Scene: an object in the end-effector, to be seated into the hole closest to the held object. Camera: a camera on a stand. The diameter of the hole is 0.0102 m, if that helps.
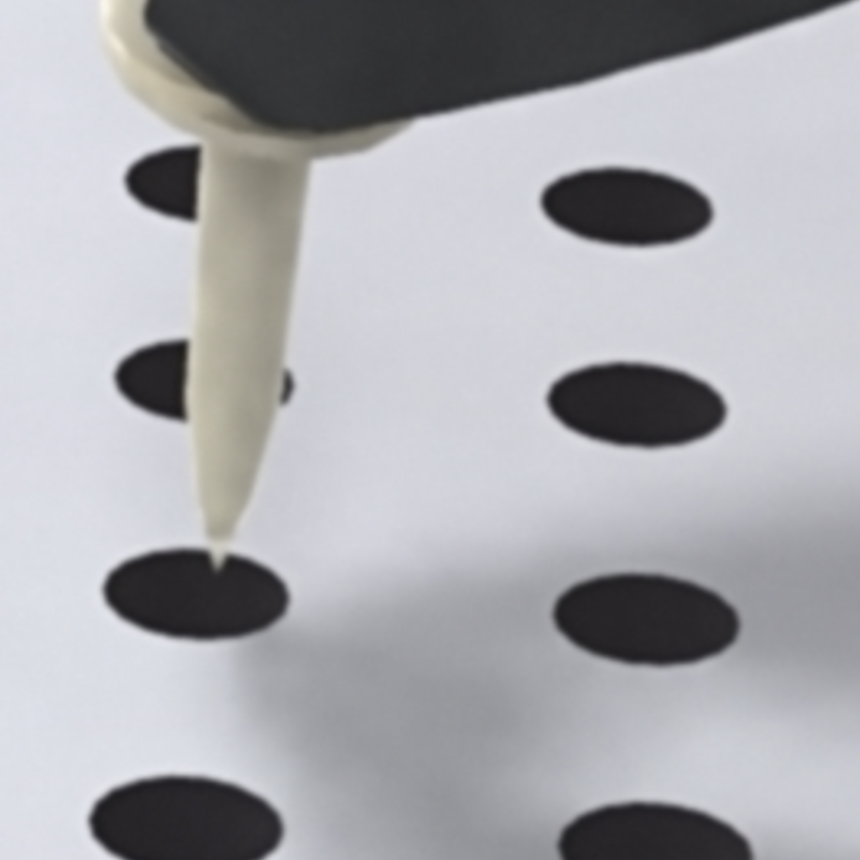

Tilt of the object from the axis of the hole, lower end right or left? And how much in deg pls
Left, 1.6°

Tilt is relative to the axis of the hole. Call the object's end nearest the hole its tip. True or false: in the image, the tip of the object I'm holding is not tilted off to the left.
False

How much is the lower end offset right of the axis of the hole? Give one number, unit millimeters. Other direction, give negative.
1.0

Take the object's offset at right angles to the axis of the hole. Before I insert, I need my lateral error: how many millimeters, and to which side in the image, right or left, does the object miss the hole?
1.0 mm, right

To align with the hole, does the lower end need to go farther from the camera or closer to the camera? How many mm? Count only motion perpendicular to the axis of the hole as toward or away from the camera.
Farther, 2.5 mm

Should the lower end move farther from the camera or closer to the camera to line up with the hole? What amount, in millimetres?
Farther, 2.5 mm
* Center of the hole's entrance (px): (196,594)
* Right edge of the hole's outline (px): (291,600)
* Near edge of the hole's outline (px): (193,641)
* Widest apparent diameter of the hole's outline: 188 px
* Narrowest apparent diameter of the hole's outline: 92 px
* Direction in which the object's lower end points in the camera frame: [-0.07, 0.85, 0.53]
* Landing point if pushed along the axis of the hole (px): (213,618)
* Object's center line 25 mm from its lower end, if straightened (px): (242,159)
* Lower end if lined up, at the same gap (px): (198,548)
